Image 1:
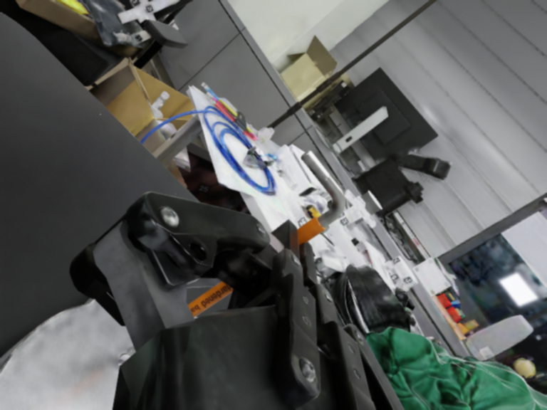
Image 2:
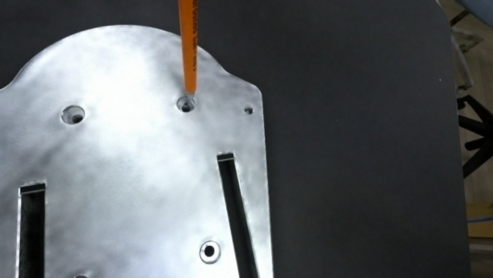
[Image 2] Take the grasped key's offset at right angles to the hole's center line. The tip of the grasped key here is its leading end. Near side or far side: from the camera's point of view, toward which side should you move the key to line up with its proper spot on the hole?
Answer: Near side
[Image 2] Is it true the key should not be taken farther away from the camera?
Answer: Yes
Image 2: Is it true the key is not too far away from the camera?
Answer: No
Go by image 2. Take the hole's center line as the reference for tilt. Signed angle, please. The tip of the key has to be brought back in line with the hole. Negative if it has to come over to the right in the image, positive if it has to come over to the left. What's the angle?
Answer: 1.8°
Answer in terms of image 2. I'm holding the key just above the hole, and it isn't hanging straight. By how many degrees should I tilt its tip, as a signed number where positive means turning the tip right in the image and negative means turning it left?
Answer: -1.8°
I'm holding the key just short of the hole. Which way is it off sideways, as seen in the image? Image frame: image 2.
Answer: Right.
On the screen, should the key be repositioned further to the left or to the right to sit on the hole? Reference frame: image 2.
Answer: It should be repositioned further to the left.
